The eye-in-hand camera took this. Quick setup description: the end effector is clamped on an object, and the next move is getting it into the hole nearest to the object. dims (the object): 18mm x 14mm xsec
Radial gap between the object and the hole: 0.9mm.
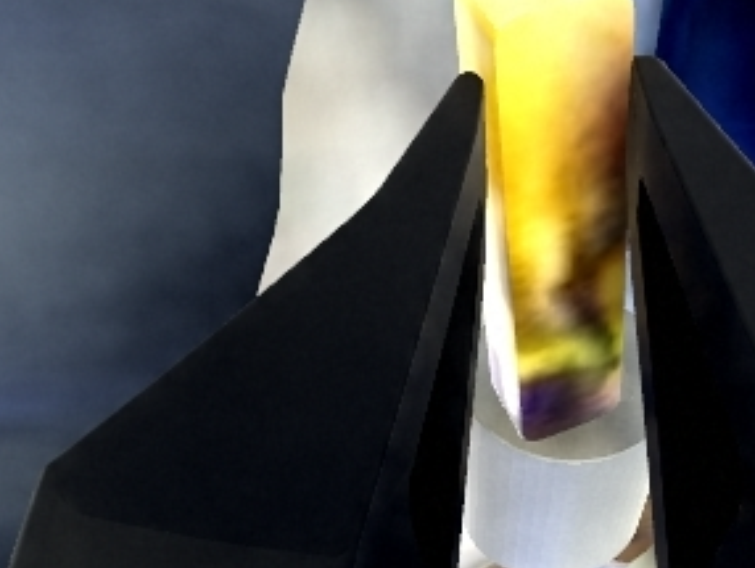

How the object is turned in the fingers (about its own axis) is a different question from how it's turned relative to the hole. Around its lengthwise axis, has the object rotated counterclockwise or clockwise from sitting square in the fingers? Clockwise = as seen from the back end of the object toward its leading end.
Counterclockwise

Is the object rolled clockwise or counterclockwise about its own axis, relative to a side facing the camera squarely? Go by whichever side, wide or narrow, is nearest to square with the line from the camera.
Counterclockwise

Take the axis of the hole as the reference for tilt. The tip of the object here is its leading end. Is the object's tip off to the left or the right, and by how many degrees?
The right, 5°

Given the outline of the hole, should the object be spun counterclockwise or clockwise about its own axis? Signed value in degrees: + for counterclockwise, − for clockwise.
-13

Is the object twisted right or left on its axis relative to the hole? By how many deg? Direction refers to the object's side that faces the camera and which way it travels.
13° right

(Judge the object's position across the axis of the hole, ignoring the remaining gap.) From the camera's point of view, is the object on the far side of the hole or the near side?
The near side

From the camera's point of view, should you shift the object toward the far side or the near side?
The far side

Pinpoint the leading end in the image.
(555, 401)

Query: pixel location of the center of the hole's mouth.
(570, 372)

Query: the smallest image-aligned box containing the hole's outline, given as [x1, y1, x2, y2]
[508, 333, 635, 413]

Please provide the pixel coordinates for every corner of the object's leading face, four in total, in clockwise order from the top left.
(495, 388), (580, 357), (617, 413), (527, 448)

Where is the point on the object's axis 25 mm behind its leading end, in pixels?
(552, 312)

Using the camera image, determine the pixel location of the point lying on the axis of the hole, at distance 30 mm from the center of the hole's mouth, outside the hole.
(586, 264)

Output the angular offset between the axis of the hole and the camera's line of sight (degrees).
37

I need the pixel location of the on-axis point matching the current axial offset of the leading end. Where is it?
(573, 357)

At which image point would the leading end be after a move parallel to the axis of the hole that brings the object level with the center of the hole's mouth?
(553, 416)
